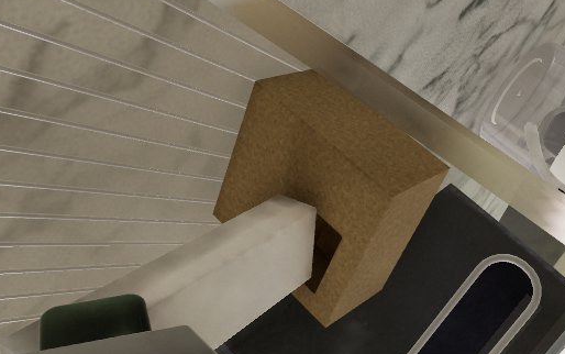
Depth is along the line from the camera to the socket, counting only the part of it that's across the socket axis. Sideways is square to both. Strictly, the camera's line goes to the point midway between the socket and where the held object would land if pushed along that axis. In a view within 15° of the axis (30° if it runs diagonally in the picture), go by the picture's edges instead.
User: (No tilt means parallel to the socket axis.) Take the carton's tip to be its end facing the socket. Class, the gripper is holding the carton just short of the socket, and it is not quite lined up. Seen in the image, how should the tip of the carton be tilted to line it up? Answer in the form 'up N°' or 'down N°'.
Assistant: down 4°
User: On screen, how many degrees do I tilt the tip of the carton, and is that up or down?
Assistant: 4°, down
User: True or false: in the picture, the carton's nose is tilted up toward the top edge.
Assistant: True
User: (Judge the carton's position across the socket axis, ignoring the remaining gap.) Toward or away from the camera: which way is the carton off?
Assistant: Away from the camera
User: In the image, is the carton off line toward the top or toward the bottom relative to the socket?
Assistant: Toward the top
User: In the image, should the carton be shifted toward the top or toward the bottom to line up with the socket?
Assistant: Toward the bottom
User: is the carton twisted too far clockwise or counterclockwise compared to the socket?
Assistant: counterclockwise
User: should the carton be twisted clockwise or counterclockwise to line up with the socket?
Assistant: clockwise
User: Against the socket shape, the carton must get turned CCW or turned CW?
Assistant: CW
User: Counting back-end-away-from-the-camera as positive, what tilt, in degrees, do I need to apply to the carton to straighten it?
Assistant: 5 degrees
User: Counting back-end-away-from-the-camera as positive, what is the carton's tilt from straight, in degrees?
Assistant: -5 degrees
